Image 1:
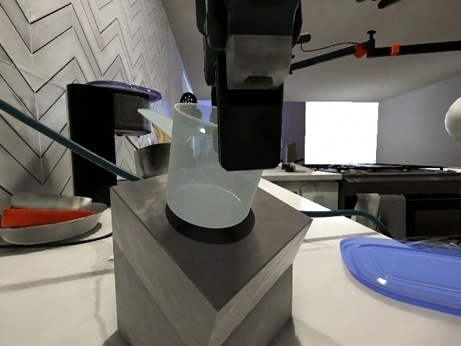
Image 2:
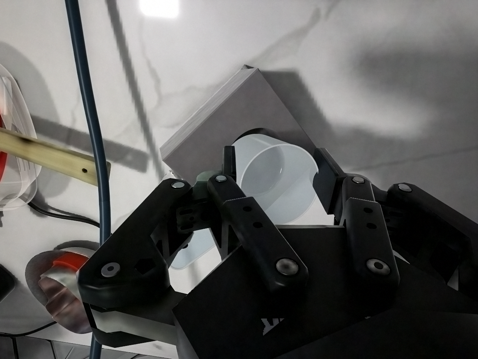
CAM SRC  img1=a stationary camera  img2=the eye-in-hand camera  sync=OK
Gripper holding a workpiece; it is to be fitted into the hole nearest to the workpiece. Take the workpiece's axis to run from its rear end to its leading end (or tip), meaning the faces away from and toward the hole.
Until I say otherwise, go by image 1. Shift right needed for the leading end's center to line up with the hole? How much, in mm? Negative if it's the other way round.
2.7
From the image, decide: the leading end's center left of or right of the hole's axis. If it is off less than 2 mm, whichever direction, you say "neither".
Left
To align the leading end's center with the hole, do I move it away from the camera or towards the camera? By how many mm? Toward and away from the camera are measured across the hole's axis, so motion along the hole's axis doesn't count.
Towards, 4.3 mm
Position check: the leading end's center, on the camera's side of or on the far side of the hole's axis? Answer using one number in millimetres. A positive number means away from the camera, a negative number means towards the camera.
4.3
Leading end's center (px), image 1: [208, 202]
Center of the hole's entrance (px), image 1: [211, 210]
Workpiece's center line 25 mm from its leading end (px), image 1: [217, 161]
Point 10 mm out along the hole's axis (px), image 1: [215, 194]
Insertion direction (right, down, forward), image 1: [-0.20, 0.88, 0.43]
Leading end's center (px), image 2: [253, 165]
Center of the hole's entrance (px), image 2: [259, 161]
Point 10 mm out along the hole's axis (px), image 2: [264, 165]
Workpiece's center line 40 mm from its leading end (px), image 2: [275, 182]
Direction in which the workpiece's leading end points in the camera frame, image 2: [-0.27, -0.29, 0.92]
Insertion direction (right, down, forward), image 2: [-0.30, -0.31, 0.90]
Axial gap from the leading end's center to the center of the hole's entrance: 1.4 mm
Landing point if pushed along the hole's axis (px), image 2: [252, 165]
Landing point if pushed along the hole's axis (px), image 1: [207, 204]
